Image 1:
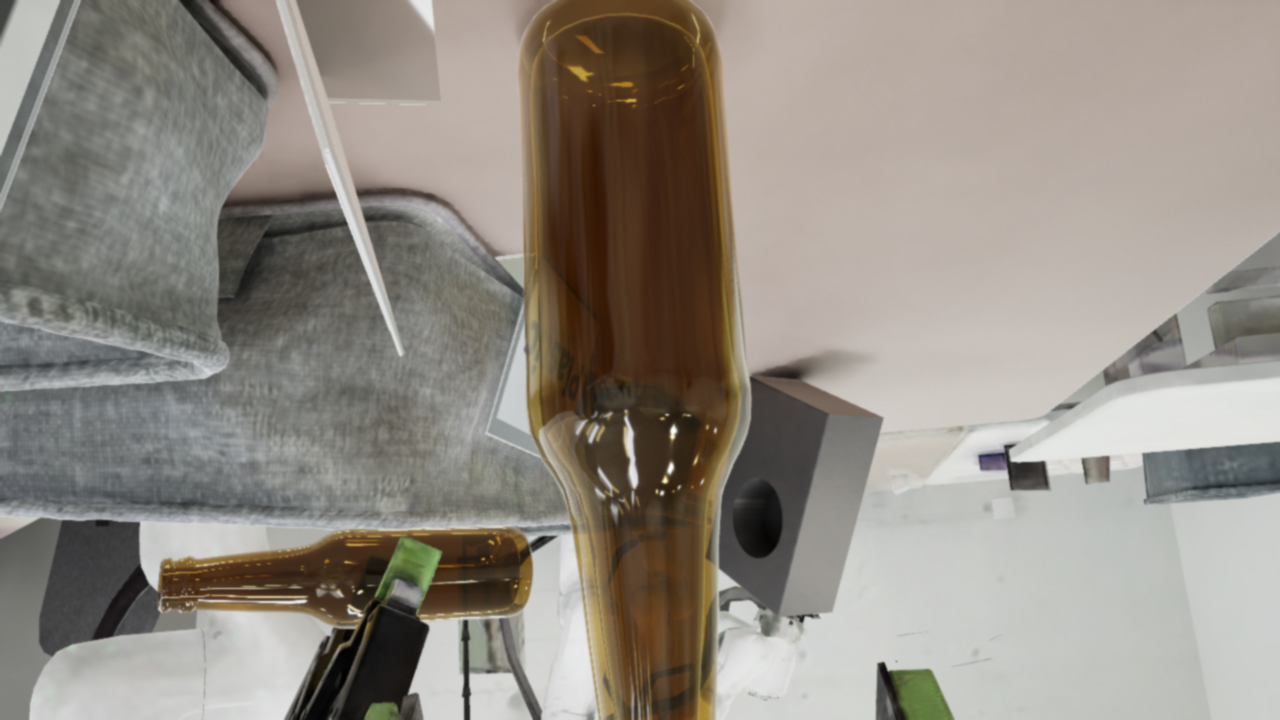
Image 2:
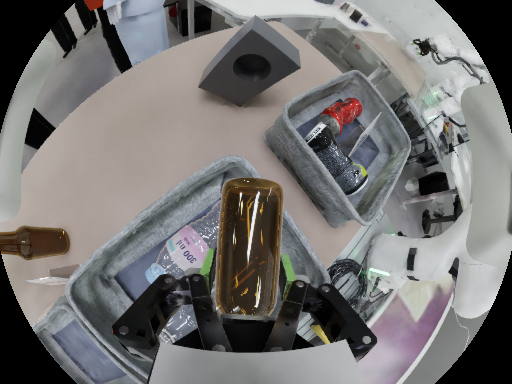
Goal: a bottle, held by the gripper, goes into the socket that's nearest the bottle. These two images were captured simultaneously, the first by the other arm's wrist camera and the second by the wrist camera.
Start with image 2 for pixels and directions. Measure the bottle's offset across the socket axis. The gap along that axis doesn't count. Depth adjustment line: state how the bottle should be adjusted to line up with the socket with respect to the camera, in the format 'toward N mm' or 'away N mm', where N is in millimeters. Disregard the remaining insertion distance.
away 26.1 mm
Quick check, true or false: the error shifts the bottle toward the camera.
True
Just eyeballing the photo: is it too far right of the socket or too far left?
It's too far right.
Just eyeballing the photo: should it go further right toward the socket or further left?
It should go further left.
